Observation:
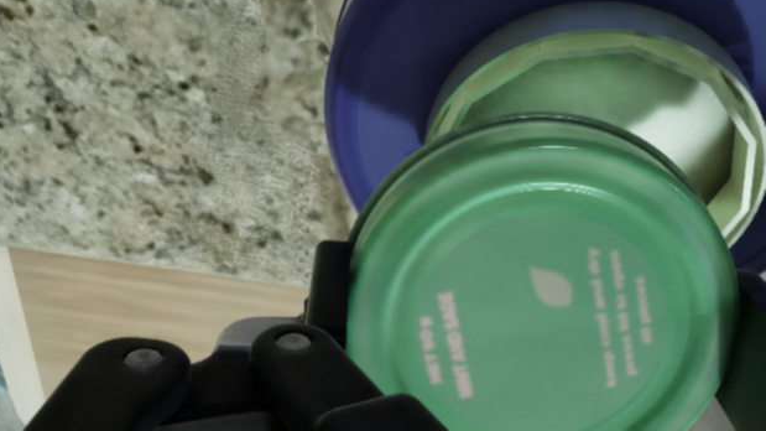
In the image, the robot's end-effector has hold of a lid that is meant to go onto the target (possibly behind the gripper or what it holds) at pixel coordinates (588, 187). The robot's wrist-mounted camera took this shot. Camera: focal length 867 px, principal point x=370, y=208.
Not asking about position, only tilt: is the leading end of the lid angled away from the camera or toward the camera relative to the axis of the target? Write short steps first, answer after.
If it were straight, the lid would be seen about 43° from end-on
It's seen about 26° from end-on
Its back end leans 43 - 26 = 17° toward the camera, so its leading end points away from the camera
Answer: away
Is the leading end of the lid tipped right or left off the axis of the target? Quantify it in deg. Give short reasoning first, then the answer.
Leading end at x=528, y=297
10 mm back along its center line: x=536, y=320
If it were straight, that would be at x=528, y=335
The difference has a component of 9.0 px right
At about 5.62 px/mm, that's 9.0 / 5.62 = 1.6 mm
Its back end leans asin(1.6 / 10) = 9° that way, so its leading end points left
Answer: left, 9 deg
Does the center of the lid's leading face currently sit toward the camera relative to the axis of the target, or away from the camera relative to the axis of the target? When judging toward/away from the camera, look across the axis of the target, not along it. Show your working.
Leading end at x=528, y=297, target at x=588, y=187
Gap along the axis ≈ 20.9 mm
Pushed straight on, it lands at x=527, y=228
Its miss has a component of 37.5 px away from the camera
Scale that way ≈ 3.87 px/mm
Offset = 37.5 / 3.87 = 9.7 mm
Answer: away
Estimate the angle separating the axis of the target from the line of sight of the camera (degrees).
37 deg
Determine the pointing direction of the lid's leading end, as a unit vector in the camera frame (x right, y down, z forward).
[0.02, -0.33, 0.95]
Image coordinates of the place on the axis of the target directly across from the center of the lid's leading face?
x=596, y=255
